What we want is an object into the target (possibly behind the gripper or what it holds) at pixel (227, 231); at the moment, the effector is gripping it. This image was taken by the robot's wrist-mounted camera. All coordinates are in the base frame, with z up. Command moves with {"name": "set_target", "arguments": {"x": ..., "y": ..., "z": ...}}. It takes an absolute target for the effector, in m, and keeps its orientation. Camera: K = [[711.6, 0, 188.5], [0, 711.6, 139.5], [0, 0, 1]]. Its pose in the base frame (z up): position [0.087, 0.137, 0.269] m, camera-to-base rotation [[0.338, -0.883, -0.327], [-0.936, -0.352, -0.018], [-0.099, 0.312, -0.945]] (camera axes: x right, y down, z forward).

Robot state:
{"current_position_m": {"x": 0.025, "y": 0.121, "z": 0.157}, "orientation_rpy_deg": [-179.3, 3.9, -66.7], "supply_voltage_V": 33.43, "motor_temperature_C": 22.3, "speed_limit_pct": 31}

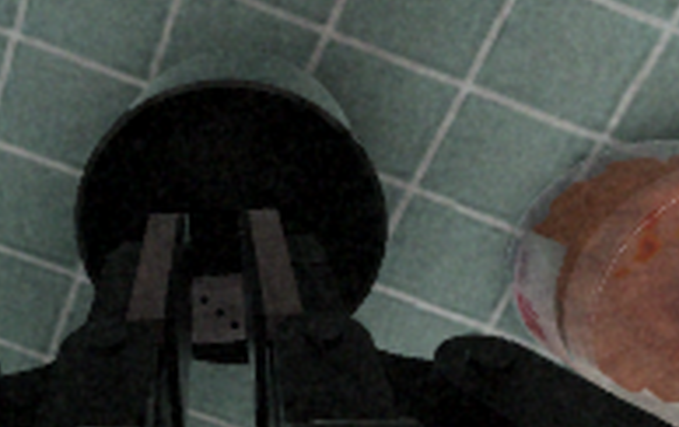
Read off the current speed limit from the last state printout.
31%
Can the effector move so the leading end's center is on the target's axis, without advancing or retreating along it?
{"name": "set_target", "arguments": {"x": 0.025, "y": 0.121, "z": 0.157}}
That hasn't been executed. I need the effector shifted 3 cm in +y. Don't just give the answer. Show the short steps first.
Now at {"x": 0.025, "y": 0.121, "z": 0.157}
Move by {"x": 0.000, "y": 0.030, "z": 0.000}
x: 0.025 + 0.000 = 0.025
y: 0.121 + 0.030 = 0.151
z: 0.157 + 0.000 = 0.157
So: {"name": "set_target", "arguments": {"x": 0.025, "y": 0.151, "z": 0.157}}
